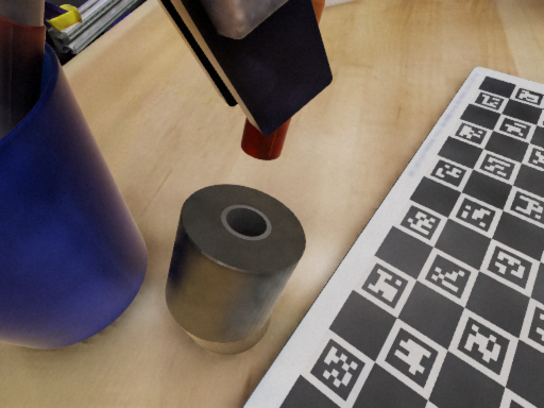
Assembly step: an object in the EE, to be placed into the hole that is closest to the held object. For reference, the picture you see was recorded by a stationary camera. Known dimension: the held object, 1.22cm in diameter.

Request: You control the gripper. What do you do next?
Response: Swing the object's back end 4.3° right, pivoting on its leading end. Move the object 3.4 mm right and 2.9 mm to the near side. Then slide it straight in.
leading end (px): [260, 150]
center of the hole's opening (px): [246, 221]
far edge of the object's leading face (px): [263, 142]
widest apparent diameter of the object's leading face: 41 px
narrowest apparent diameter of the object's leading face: 19 px
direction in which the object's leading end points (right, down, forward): [-0.24, 0.78, 0.58]
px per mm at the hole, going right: 3.0
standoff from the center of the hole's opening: 24.7 mm
